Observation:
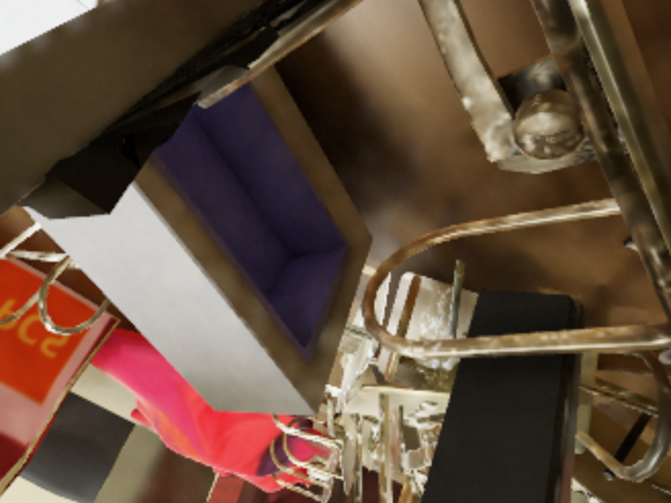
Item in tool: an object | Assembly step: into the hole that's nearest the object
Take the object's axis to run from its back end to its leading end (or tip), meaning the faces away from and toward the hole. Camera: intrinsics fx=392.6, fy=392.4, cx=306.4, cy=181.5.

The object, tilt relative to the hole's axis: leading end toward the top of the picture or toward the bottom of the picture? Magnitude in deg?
0 deg

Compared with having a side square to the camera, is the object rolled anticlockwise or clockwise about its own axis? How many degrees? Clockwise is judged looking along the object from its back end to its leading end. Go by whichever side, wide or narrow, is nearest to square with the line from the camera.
25 deg anticlockwise

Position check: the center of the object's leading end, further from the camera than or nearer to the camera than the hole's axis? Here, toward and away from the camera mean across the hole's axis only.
nearer

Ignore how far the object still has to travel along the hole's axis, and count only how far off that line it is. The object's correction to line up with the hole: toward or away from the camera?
Away

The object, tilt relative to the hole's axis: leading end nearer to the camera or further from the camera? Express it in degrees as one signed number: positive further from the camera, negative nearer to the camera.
12

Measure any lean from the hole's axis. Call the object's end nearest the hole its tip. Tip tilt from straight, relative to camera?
12° away from the camera.

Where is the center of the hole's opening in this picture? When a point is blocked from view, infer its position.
(270, 204)

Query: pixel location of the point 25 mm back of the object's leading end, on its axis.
(374, 173)

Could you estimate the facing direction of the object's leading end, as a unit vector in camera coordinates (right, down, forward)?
[-0.68, 0.24, 0.69]

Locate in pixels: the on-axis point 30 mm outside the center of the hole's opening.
(349, 179)

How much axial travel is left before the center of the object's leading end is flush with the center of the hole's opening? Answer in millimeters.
19.9 mm

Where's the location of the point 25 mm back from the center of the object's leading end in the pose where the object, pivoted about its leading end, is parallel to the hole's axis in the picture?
(384, 170)

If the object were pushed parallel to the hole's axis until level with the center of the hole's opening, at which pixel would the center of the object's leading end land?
(250, 212)
